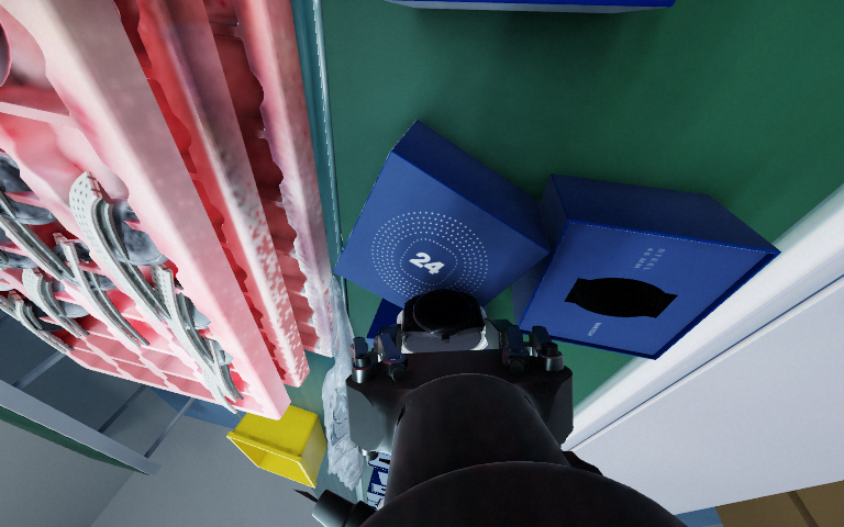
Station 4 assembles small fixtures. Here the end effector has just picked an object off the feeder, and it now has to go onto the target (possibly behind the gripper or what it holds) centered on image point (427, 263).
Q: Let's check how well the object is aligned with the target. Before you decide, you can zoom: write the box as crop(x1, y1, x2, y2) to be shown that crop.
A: crop(240, 0, 660, 420)
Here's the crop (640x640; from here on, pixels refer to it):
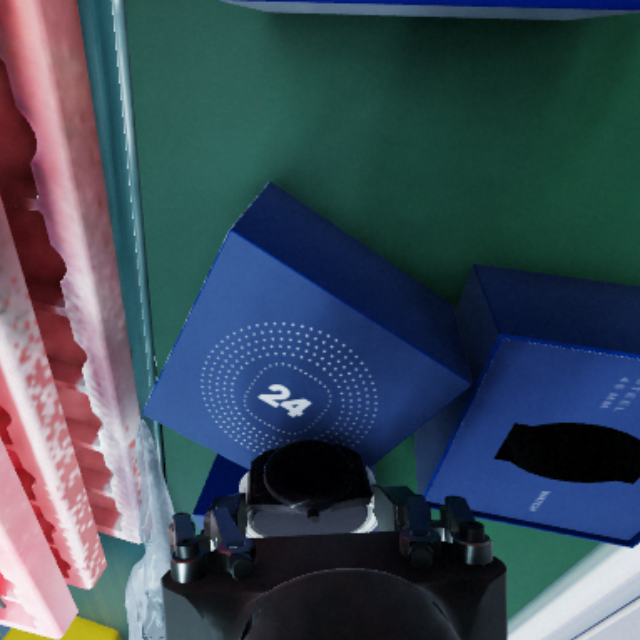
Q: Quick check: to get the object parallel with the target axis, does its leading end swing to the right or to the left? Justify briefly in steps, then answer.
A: Leading end at (304, 442)
30 mm back along its center line: (309, 487)
If it were straight, that would be at (295, 487)
The difference has a component of 13.9 px to the right
At about 2.11 px/mm, that's 13.9 / 2.11 = 6.6 mm
Its rear end leans asin(6.6 / 30) = 13° that way, so its leading end points to the left
=> Right
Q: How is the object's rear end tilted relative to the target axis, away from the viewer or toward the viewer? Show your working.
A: Leading end at (304, 442)
30 mm back along its center line: (309, 487)
If it were straight, that would be at (295, 487)
The difference has a component of 2.1 px toward the viewer
At about 1.32 px/mm, that's 2.1 / 1.32 = 1.6 mm
Its rear end leans asin(1.6 / 30) = 3° that way, so its leading end points away from the viewer
=> Toward
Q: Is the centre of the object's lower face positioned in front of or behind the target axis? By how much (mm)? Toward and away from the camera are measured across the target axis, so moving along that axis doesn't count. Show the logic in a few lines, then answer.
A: Leading end at (304, 442), target at (286, 401)
Gap along the axis ≈ 7.1 mm
Pushed straight on, it lands at (306, 433)
Its miss has a component of 26.8 px away from the viewer
Scale that way ≈ 1.38 px/mm
Offset = 26.8 / 1.38 = 19.4 mm
=> 19.4 mm behind
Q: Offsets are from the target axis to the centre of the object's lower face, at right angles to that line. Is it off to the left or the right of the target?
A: right
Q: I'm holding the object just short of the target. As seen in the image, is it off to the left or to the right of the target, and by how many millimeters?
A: To the right, 14.2 mm
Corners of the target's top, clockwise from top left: (229, 227), (475, 384), (321, 508), (140, 414)
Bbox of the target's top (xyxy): [140, 227, 475, 508]
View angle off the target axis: 41 deg
